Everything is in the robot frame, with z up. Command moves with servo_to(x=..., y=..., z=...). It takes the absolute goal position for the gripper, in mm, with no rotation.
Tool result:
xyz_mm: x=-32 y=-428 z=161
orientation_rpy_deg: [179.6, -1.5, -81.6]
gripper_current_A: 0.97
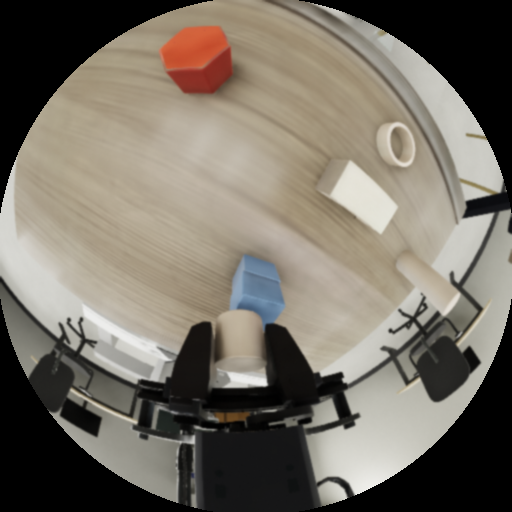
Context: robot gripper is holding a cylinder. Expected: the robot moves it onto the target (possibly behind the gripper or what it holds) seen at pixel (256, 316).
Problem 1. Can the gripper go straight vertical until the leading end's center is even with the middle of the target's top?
servo_to(x=-32, y=-428, z=156)
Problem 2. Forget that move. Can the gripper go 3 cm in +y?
servo_to(x=-32, y=-398, z=161)
